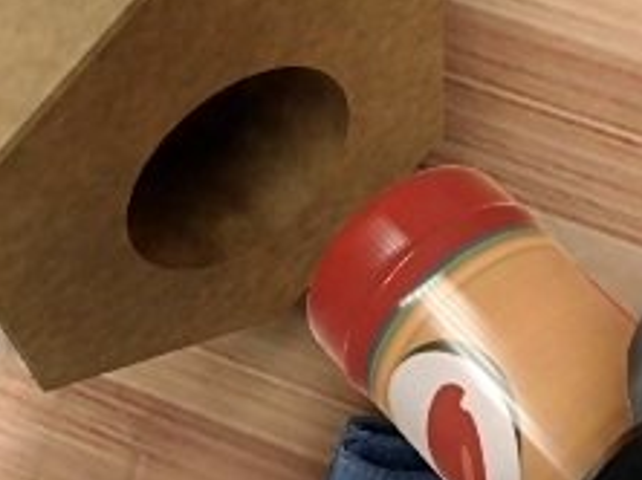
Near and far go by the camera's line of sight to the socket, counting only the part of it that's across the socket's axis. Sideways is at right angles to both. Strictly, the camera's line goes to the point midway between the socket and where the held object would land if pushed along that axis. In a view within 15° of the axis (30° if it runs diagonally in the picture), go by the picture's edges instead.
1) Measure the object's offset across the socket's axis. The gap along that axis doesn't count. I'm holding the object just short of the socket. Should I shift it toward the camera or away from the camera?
I should shift it toward the camera.
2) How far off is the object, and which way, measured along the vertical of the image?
7.4 mm toward the top
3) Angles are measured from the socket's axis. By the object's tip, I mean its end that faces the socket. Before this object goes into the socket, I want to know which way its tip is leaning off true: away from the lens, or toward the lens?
Away from the lens
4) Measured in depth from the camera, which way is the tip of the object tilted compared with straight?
Away from the camera
